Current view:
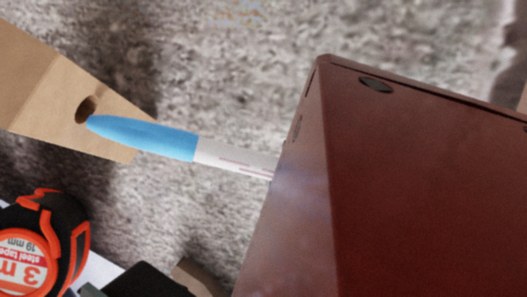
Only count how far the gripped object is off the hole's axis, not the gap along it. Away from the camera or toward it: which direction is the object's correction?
Toward the camera.

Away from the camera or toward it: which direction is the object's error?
Away from the camera.

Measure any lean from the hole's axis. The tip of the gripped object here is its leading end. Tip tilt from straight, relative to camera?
10° toward the camera.

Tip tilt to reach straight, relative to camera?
10° away from the camera.

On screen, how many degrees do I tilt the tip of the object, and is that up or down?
17°, up

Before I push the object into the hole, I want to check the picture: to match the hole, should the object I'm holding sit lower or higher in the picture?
higher
